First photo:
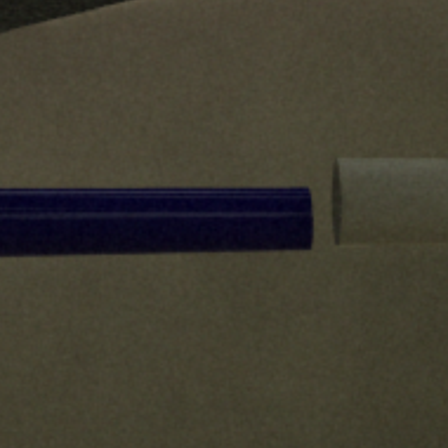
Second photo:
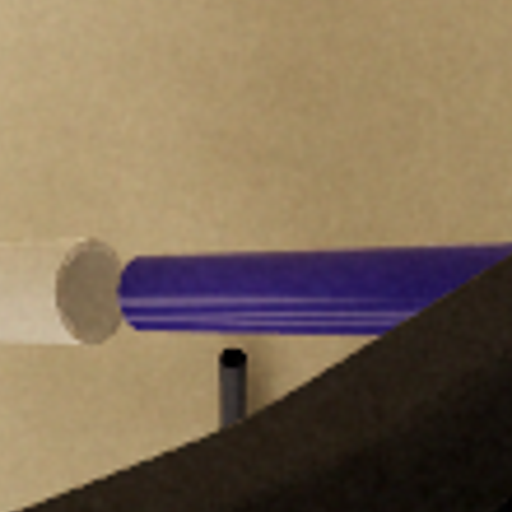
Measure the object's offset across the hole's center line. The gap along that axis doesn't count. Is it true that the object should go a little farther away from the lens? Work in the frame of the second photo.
No
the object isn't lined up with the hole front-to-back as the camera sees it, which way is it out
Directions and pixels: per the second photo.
back, away from the camera
